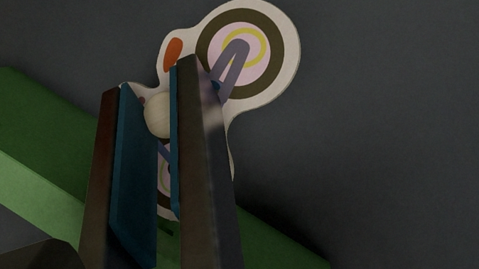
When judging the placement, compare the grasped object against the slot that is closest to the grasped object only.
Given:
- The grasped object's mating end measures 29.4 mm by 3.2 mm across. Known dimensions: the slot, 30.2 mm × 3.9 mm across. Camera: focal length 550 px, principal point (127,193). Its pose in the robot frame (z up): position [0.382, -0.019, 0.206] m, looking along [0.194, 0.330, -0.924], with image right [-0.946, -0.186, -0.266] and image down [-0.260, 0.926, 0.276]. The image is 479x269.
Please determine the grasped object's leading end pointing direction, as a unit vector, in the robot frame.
[0.30, 0.95, 0.06]

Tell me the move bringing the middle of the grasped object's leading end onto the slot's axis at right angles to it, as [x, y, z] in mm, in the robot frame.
[6.6, -2.1, 1.9]

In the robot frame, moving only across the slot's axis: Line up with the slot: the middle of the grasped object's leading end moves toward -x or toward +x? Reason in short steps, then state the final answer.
Move to the right ≈ -7.0 mm, along [-0.95, 0.30, -0.04]
Move away from the viewer ≈ -1.6 mm, along [0.04, -0.01, -1.00]
x: -7.0 × -0.95 + -1.6 × 0.04 = 6.6 mm
=> +x

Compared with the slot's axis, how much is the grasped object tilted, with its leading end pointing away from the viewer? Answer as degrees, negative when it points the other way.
-3

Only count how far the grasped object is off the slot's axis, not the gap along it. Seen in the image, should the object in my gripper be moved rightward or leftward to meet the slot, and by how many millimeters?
Leftward, 7.0 mm

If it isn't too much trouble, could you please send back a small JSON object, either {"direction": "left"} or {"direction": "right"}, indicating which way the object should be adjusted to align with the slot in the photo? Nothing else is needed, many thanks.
{"direction": "left"}

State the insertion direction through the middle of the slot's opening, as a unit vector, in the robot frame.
[0.30, 0.95, 0.00]

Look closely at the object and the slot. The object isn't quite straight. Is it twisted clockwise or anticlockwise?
clockwise

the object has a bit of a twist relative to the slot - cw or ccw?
cw

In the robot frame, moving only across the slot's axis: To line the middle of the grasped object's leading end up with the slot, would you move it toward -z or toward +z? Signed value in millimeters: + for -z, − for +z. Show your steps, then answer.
Move to the right ≈ -7.0 mm, along [-0.95, 0.30, -0.04]
Move away from the viewer ≈ -1.6 mm, along [0.04, -0.01, -1.00]
z: -7.0 × -0.04 + -1.6 × -1.0 = 1.9 mm
=> -1.9

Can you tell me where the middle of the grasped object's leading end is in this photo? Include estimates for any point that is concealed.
(156,212)

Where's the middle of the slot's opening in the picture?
(133,209)

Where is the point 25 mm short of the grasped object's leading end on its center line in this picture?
(197,147)

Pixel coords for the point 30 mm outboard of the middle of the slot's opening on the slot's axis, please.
(180,130)

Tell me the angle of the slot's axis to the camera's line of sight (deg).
67

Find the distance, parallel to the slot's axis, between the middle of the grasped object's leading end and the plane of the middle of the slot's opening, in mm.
2.5 mm

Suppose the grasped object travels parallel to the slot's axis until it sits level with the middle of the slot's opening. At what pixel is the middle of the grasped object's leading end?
(153,218)
